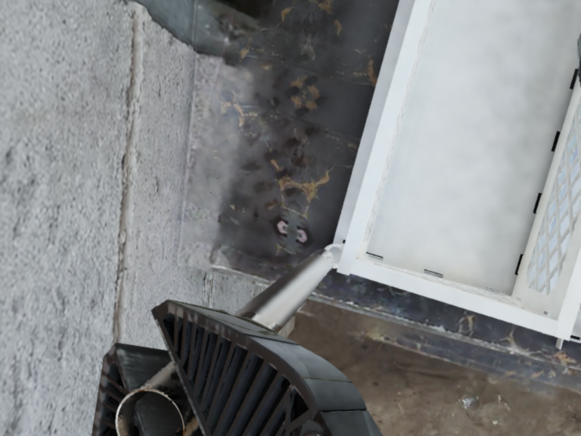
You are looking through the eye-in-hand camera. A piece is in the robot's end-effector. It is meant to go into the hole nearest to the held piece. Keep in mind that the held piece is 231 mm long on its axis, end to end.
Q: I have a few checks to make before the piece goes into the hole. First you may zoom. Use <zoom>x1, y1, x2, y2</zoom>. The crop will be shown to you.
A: <zoom>270, 220, 370, 320</zoom>
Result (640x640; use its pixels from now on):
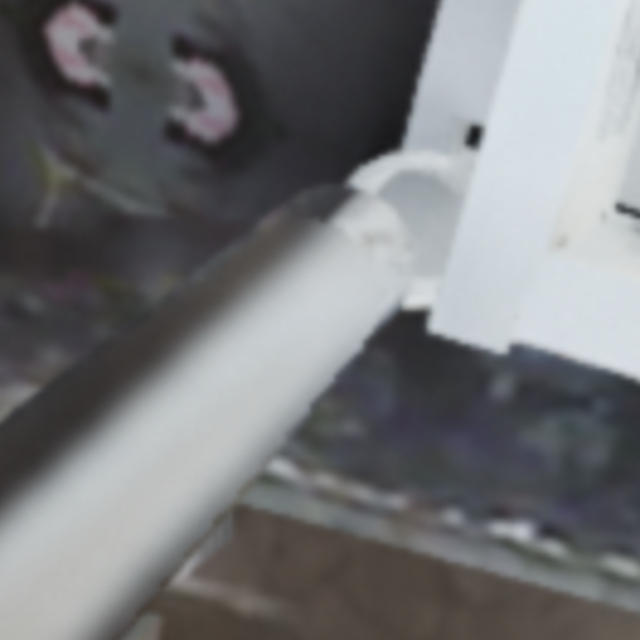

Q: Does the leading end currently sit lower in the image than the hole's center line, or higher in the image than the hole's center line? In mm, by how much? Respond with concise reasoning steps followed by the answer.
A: Leading end at (336, 261), hole at (408, 230)
Gap along the axis ≈ 102.1 mm
Pushed straight in, it lands at (429, 215)
Its miss has a component of 15.1 px up in the image
Scale that way ≈ 7.69 px/mm
Offset = 15.1 / 7.69 = 2.0 mm
Answer: 2.0 mm higher

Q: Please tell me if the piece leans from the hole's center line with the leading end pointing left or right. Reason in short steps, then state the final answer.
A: Leading end at (336, 261)
50 mm back along its center line: (247, 347)
If it were straight, that would be at (267, 296)
The difference has a component of 20.3 px left
At about 11.65 px/mm, that's 20.3 / 11.65 = 1.7 mm
Its back end leans asin(1.7 / 50) = 2° that way, so its leading end points right
Answer: right

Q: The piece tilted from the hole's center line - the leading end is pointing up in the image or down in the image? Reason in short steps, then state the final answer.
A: Leading end at (336, 261)
50 mm back along its center line: (247, 347)
If it were straight, that would be at (267, 296)
The difference has a component of 51.4 px down in the image
At about 11.78 px/mm, that's 51.4 / 11.78 = 4.4 mm
Its back end leans asin(4.4 / 50) = 5° that way, so its leading end points up in the image
Answer: up
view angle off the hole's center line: 6°
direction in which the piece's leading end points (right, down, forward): [0.21, -0.06, 0.98]
